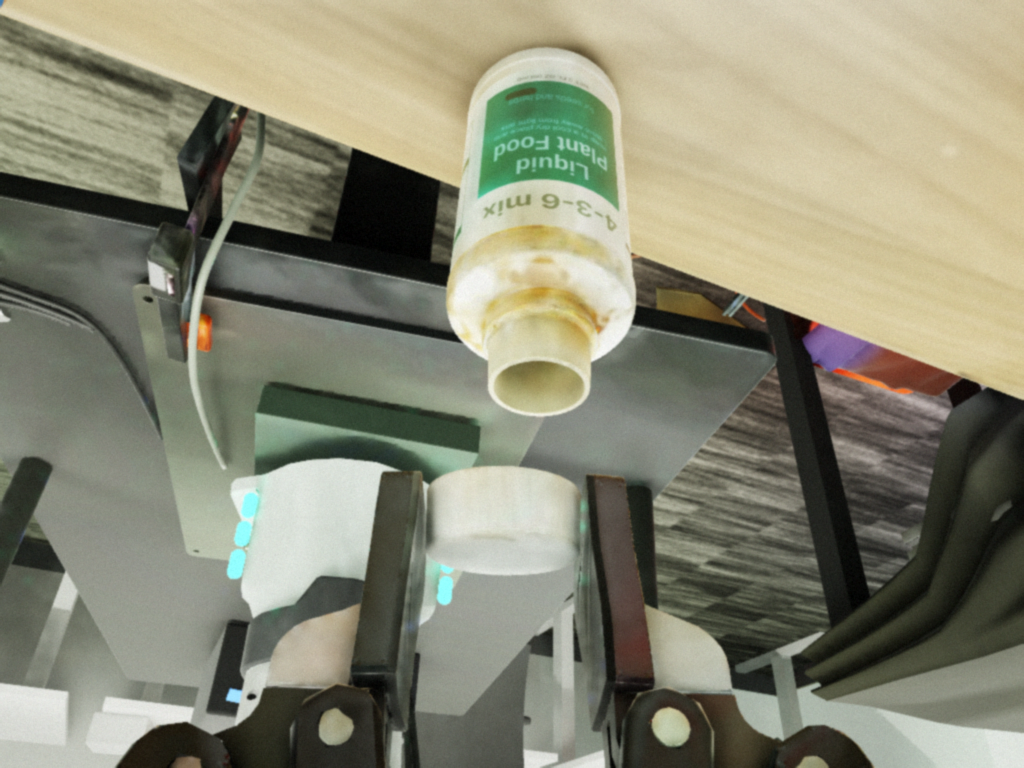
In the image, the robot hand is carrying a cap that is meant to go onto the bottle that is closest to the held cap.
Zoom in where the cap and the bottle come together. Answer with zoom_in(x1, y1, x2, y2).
zoom_in(280, 190, 740, 650)
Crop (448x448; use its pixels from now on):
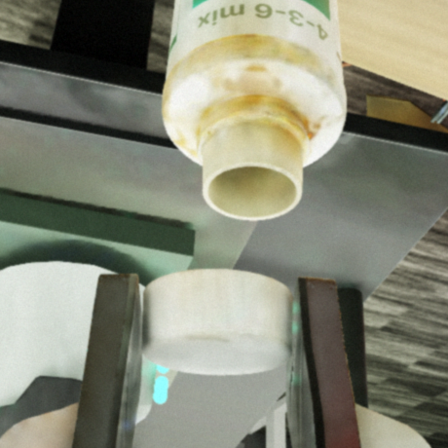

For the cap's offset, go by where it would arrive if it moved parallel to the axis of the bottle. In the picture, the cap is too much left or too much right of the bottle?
Too much left

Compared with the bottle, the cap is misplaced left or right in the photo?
Left

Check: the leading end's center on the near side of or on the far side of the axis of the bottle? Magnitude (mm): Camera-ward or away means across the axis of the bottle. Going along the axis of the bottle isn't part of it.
Near side, 9.6 mm

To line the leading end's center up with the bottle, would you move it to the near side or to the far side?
Far side

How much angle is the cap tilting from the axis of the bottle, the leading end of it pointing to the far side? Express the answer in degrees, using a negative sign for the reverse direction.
-8

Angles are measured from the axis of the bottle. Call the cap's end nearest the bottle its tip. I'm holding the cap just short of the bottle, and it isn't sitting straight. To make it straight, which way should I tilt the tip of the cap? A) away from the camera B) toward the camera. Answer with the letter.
A
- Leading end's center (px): [218, 295]
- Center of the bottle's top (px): [252, 193]
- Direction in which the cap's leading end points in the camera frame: [0.02, -0.88, 0.47]
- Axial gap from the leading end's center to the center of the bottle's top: 29.5 mm
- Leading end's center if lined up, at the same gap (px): [250, 319]
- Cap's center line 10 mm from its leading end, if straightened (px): [216, 346]
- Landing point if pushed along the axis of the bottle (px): [223, 166]
